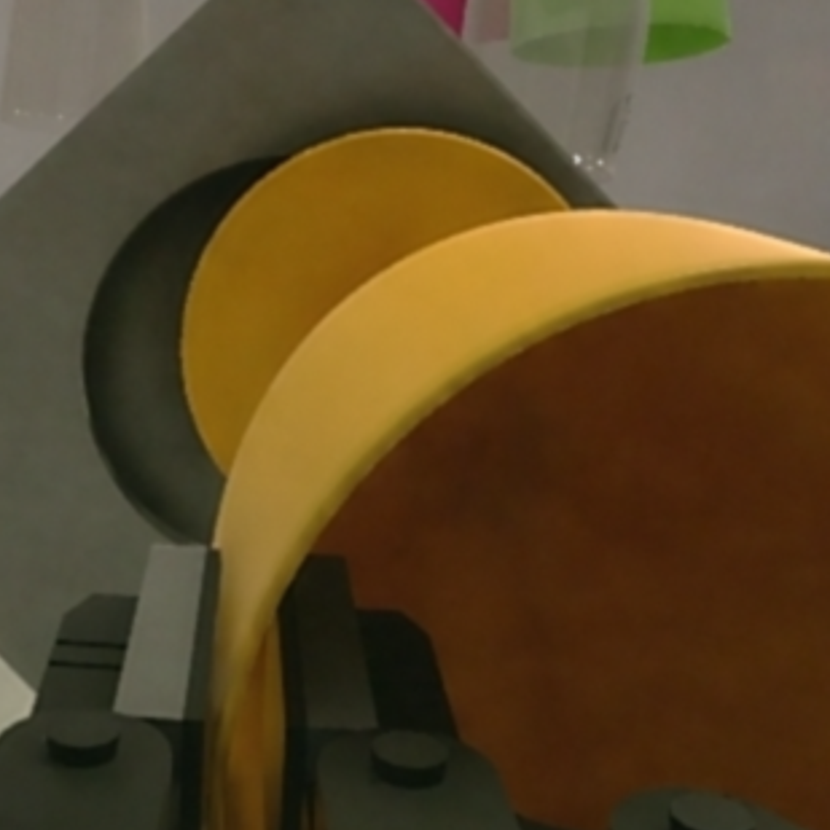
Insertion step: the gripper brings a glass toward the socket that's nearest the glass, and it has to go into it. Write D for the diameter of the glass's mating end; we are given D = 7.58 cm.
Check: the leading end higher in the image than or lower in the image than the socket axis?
Higher
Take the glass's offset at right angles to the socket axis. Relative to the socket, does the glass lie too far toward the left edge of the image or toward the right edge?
It lies too far toward the right edge.
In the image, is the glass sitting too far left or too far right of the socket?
Right
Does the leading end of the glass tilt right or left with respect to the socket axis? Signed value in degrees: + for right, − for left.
0.6
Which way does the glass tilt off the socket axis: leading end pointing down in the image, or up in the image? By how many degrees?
3.7 degrees up
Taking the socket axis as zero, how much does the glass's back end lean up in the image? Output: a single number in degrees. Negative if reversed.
-3.7
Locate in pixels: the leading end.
(398, 344)
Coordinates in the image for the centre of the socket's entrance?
(294, 367)
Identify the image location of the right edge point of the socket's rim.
(504, 366)
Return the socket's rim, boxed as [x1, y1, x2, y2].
[81, 155, 504, 579]
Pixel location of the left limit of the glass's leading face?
(181, 345)
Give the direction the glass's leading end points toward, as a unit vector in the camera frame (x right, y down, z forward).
[-0.03, -0.09, 1.00]
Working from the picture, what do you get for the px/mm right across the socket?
5.5
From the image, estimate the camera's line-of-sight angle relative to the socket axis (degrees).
11.3
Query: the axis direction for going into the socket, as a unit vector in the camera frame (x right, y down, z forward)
[-0.04, -0.02, 1.00]
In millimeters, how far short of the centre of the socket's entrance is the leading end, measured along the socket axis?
Can't tell exactly when looking along the axis: about 0 to 17 mm. A side view would settle it.
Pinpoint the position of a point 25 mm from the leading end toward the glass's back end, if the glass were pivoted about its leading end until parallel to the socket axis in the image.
(426, 367)
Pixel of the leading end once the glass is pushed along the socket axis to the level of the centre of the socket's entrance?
(389, 337)
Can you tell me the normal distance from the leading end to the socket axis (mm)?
18
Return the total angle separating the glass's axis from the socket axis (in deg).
3.7
